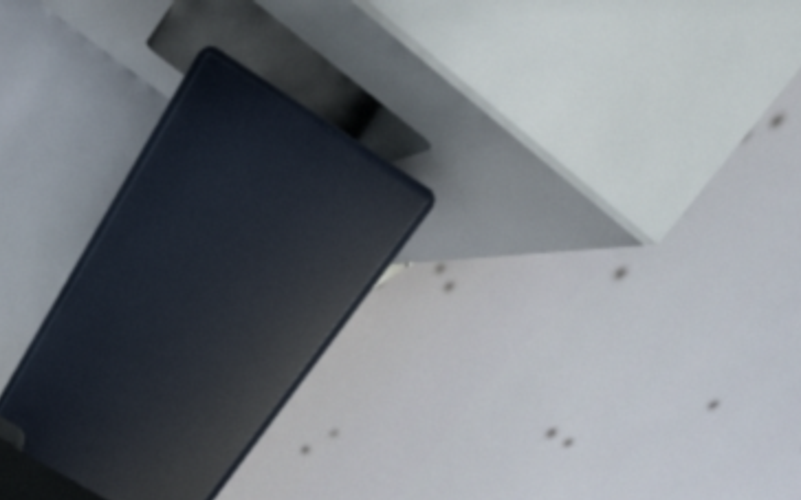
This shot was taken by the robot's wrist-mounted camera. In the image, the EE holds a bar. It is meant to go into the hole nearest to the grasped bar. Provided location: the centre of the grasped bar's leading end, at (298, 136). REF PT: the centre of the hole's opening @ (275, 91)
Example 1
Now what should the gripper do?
Tilt the bar's rear end 7° toward the camera, pivoting on its leading end. Roll it 8° clockwise, as seen from its rear end. Move the bar 0.60 cm left and 0.18 cm toward the camera. Then guide it straight in.

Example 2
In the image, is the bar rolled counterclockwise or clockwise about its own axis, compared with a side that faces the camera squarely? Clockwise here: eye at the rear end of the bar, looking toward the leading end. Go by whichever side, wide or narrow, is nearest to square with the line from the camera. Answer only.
Clockwise

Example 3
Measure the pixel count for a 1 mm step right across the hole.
7.5

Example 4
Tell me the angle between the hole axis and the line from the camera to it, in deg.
68°

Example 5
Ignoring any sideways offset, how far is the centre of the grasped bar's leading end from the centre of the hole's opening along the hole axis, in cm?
0.24 cm

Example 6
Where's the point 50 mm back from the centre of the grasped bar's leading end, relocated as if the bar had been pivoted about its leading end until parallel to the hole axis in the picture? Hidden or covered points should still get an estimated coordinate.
(97, 448)

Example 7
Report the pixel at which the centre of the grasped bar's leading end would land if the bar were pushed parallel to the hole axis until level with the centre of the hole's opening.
(309, 119)
